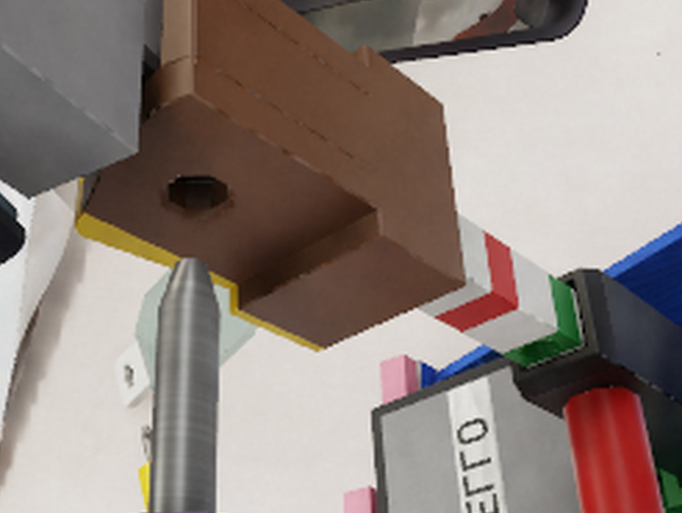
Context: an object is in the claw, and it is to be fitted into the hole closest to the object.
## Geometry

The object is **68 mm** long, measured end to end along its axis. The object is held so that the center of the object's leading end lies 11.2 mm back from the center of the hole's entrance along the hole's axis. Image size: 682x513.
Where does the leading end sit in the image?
[191, 263]

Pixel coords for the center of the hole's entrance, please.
[197, 197]

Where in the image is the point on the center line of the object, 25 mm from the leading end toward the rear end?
[183, 479]

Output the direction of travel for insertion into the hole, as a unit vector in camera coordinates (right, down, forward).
[-0.05, -0.87, 0.49]

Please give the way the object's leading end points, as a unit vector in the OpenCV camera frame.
[-0.02, -0.92, 0.40]

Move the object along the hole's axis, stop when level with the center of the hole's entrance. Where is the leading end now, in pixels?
[192, 182]

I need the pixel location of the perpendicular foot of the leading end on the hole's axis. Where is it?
[195, 276]

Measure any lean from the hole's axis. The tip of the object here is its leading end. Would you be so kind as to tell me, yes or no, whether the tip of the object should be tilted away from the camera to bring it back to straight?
Yes

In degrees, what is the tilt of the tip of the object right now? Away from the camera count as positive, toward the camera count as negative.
-6°

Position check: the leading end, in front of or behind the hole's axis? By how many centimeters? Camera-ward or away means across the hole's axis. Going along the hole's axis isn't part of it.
In front, 0.3 cm

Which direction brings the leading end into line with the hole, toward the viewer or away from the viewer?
Away
